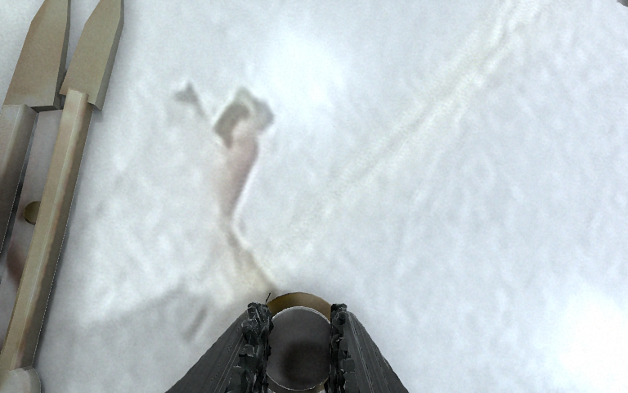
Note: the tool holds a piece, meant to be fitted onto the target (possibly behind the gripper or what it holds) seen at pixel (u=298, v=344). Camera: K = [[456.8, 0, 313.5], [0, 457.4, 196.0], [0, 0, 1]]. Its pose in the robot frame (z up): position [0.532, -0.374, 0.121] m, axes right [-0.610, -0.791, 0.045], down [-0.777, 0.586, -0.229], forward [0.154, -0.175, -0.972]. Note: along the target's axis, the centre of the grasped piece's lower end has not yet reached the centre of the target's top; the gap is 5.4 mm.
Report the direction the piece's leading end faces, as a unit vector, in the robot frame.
[0.07, -0.10, -0.99]

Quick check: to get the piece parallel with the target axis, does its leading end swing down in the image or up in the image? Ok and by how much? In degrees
6 degrees down

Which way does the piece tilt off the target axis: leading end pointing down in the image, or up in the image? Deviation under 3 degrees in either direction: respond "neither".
up

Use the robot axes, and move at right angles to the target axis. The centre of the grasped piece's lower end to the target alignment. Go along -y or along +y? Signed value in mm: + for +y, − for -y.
0

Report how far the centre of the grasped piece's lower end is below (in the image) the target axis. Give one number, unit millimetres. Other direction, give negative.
0

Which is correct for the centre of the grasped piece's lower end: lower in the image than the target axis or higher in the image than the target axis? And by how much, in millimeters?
0 mm

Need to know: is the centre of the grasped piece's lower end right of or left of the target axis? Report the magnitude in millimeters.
0 mm

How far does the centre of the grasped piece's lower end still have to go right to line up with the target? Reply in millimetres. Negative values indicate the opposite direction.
0

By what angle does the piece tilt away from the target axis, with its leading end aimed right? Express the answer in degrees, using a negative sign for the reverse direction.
2

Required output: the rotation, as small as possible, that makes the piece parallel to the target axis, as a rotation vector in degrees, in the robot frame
[6, 4, 0]

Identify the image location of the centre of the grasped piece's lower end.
(299, 345)

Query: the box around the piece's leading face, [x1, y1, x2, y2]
[261, 306, 337, 385]

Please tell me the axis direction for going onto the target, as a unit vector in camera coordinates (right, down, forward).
[-0.05, 0.23, 0.97]

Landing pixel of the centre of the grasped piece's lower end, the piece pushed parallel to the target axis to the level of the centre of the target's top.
(298, 343)
